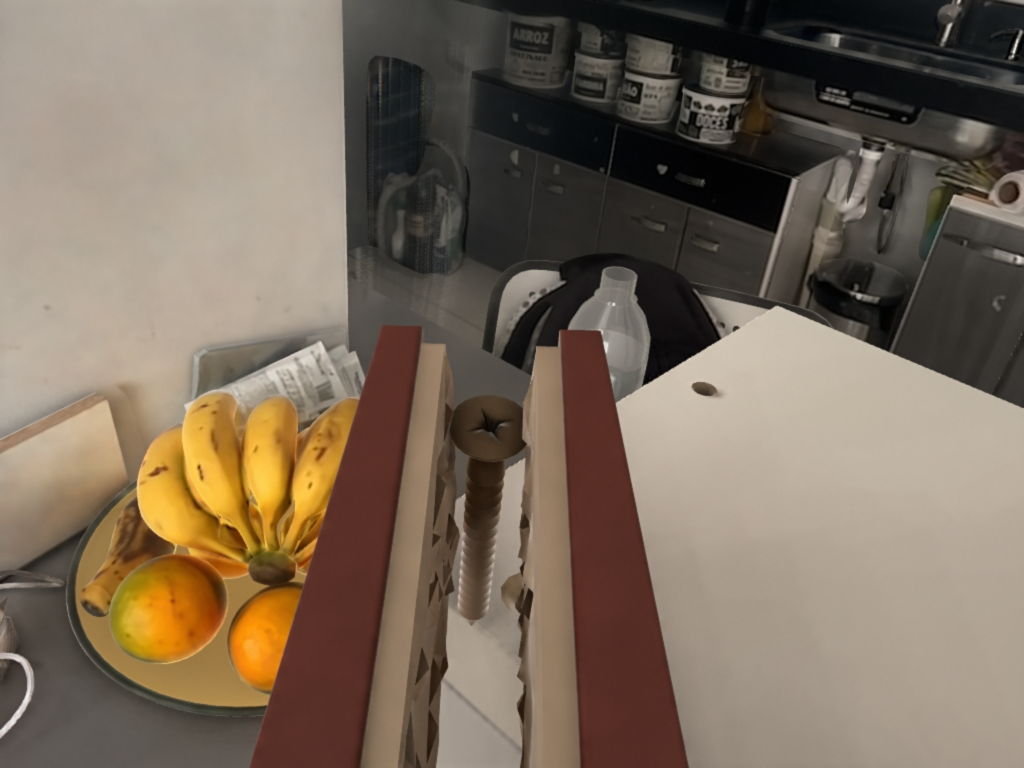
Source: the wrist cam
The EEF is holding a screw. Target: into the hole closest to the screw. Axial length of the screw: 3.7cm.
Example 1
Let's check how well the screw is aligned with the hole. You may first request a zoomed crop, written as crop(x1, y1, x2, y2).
crop(230, 328, 670, 768)
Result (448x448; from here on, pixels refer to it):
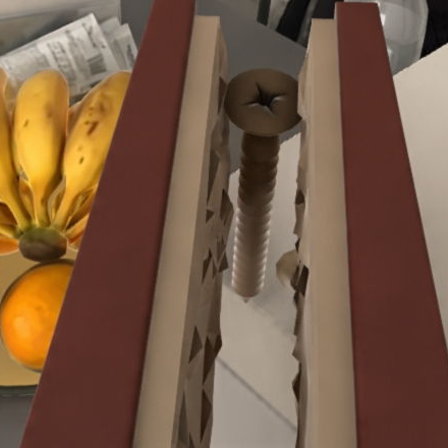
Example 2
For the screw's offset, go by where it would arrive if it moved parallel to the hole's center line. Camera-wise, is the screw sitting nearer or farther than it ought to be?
nearer
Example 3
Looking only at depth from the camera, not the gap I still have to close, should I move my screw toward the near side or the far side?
Toward the far side.
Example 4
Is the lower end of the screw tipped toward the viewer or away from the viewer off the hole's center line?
Away
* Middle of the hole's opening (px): [306, 271]
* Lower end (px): [245, 303]
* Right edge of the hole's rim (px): [332, 274]
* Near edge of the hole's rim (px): [304, 291]
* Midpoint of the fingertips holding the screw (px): [265, 104]
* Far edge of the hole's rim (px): [308, 251]
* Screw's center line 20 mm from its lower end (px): [254, 207]
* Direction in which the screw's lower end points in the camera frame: [-0.08, 0.69, 0.72]
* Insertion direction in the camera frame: [-0.09, 0.83, 0.54]
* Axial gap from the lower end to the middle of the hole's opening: 0.7 mm
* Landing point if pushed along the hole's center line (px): [245, 307]
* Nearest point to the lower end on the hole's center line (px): [307, 267]
